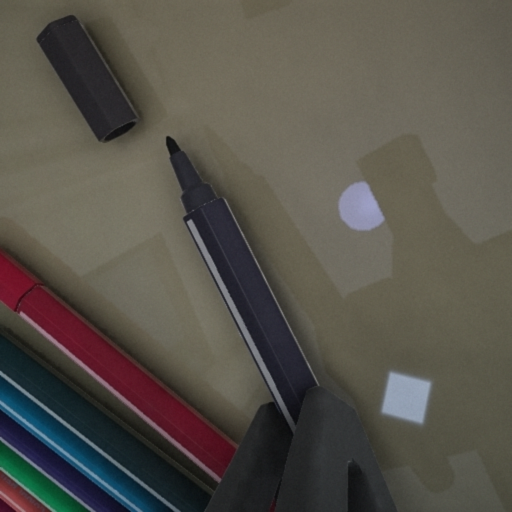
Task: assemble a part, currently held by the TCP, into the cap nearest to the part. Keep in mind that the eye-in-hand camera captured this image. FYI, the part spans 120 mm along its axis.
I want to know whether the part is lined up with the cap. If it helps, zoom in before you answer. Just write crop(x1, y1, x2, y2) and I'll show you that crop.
crop(40, 40, 320, 320)
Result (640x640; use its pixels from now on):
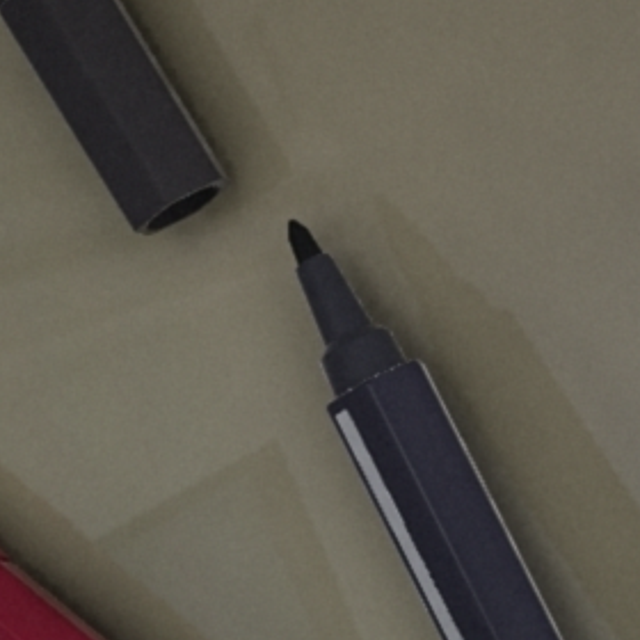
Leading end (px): (290, 218)
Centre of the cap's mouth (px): (183, 208)
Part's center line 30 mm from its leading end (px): (433, 501)
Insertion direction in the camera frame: [-0.51, -0.85, -0.10]
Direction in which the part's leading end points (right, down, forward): [-0.45, -0.89, 0.01]
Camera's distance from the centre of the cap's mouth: 13.6 cm
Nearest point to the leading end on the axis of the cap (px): (224, 274)
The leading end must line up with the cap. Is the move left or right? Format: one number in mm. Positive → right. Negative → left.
-8.3
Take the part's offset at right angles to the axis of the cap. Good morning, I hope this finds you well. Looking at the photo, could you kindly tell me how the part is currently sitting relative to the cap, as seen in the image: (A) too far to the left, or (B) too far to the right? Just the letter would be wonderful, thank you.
B
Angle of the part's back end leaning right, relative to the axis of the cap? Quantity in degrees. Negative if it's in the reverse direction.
-5
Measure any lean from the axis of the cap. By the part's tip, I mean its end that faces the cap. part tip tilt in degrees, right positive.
5
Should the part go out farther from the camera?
Yes
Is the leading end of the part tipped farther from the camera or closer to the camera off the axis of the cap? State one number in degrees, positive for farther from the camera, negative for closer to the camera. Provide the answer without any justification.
6
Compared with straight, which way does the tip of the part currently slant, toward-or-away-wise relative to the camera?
Away from the camera
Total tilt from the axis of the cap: 7°
